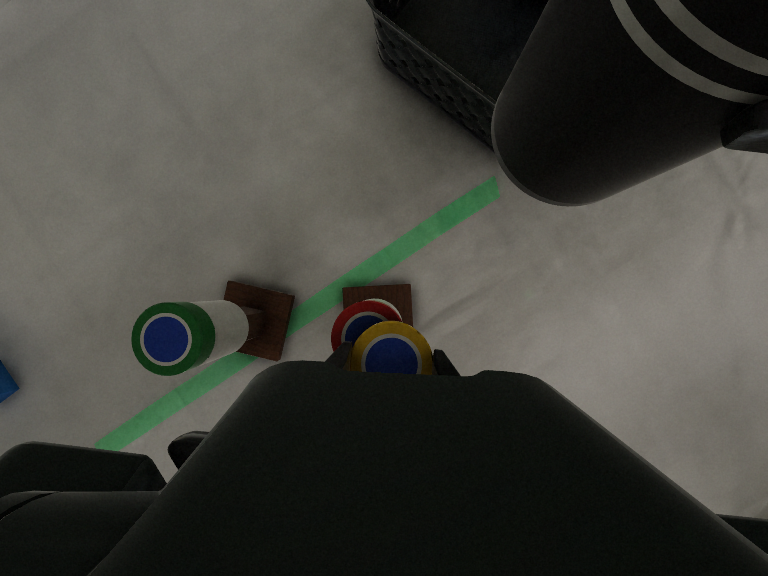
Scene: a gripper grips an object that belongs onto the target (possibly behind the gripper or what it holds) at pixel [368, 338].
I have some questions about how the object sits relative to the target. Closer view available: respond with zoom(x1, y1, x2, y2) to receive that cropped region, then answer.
zoom(270, 250, 510, 490)
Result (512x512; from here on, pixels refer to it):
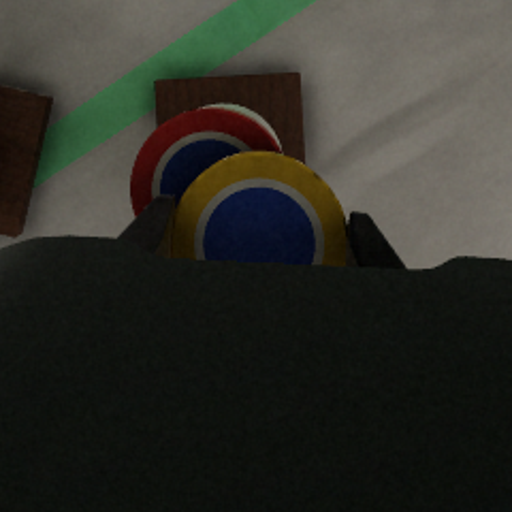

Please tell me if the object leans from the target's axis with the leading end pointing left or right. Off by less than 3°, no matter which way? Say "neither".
neither

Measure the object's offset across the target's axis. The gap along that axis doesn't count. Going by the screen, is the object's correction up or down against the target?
The correction is up on the screen.

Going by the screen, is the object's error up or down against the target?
The error is down on the screen.

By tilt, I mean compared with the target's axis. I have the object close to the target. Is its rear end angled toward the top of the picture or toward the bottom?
Top
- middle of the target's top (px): [209, 189]
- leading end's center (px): [258, 234]
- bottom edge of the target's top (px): [209, 271]
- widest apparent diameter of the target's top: 163 px
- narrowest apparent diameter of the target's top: 159 px
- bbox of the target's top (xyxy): [129, 109, 290, 269]
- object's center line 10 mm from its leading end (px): [259, 241]
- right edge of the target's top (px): [291, 189]
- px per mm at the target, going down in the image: 4.0
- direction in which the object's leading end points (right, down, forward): [0.02, 0.07, 1.00]

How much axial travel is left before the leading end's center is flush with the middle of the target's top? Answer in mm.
Unclear when looking along the axis: probably 0 to 17 mm. A look from the side would help.
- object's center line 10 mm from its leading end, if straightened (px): [258, 244]
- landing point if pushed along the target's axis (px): [259, 230]
